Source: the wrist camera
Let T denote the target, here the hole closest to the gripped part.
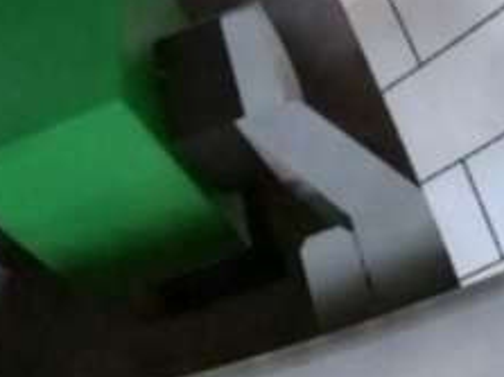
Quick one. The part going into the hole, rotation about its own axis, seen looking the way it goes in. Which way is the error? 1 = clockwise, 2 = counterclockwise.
1
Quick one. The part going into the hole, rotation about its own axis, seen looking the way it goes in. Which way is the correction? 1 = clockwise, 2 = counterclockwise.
2
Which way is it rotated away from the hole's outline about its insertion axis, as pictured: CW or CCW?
CW
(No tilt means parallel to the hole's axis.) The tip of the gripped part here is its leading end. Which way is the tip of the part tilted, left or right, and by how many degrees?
Right, 13 degrees
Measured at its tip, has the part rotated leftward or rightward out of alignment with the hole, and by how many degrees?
Rightward, 13°
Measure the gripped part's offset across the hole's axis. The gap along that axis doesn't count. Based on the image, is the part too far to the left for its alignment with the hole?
No
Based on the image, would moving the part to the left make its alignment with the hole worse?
No
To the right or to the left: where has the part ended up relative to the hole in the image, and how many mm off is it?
To the right, 0.7 mm
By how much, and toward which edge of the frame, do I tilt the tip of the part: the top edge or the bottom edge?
18° toward the top edge
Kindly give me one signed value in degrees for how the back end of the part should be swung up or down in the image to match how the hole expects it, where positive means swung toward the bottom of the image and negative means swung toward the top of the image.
+18°
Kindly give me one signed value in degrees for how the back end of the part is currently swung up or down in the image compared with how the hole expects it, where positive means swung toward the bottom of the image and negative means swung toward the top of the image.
-18°
